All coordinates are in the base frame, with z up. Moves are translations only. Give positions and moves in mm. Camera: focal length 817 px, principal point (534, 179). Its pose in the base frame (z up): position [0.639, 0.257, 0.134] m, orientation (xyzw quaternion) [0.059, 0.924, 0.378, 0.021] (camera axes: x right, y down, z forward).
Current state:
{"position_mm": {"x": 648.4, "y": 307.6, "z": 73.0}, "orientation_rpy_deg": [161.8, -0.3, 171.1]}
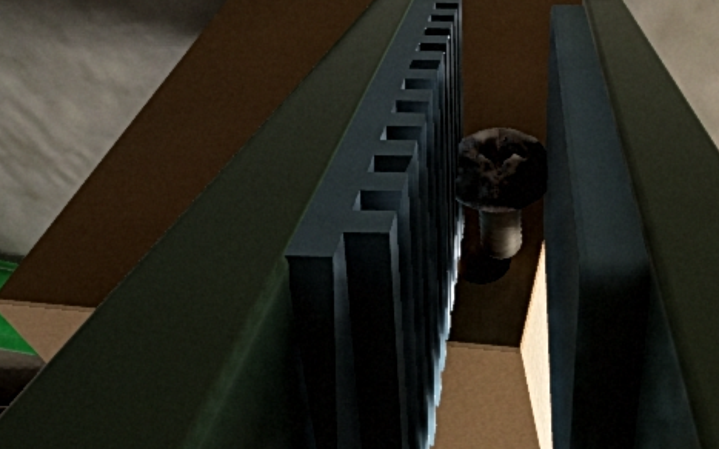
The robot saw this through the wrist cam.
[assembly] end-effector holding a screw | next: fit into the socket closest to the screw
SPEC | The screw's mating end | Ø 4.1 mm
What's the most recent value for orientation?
[161.8, -0.3, 171.1]

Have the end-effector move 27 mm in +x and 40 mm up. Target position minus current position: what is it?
{"x": 27.0, "y": 0.0, "z": 40.0}
